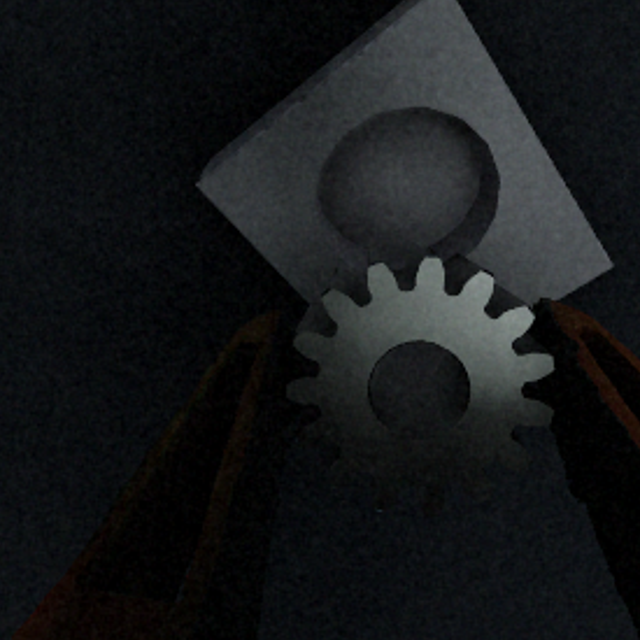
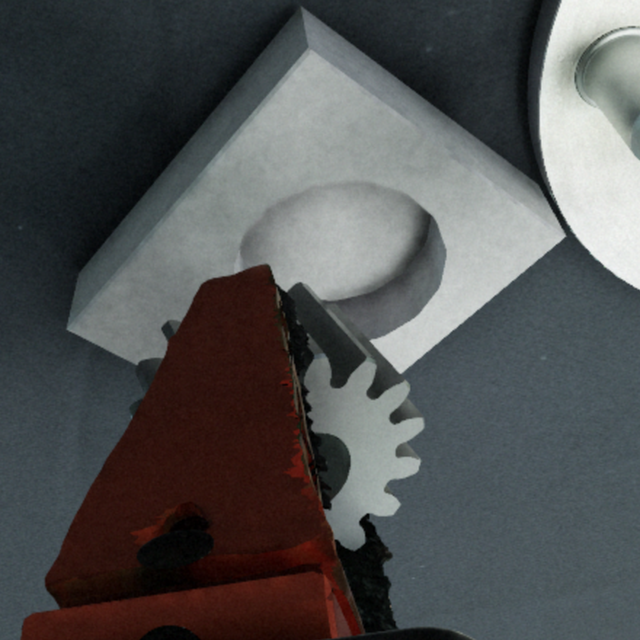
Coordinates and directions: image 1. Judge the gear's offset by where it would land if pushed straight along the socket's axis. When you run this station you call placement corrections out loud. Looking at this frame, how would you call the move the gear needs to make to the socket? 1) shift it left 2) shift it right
2
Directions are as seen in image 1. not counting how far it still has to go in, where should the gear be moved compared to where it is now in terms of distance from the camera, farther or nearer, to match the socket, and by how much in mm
nearer, 17.4 mm
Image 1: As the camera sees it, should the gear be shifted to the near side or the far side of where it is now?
the near side
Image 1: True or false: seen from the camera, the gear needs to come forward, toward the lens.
True
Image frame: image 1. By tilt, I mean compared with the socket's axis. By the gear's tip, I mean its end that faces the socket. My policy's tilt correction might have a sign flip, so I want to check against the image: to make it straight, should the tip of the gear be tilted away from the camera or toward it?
The tip should be tilted toward the camera.
